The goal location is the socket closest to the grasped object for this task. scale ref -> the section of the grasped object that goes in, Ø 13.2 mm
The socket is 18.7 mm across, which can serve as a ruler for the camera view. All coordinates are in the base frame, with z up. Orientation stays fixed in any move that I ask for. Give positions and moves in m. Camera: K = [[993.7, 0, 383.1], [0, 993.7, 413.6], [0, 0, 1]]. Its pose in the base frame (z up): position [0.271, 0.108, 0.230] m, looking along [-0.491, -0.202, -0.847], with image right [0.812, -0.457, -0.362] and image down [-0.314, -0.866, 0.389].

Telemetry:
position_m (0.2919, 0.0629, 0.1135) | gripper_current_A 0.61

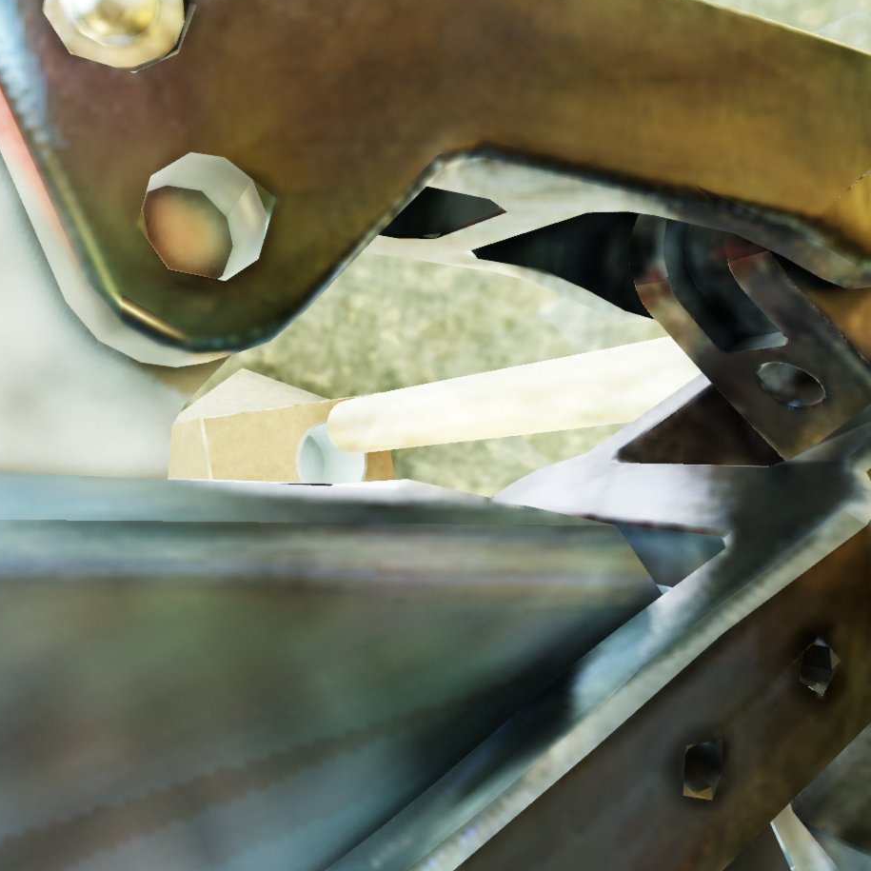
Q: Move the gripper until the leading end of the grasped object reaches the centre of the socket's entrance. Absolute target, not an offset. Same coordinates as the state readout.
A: (0.2850, 0.0571, 0.1160)

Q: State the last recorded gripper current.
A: 0.61 A
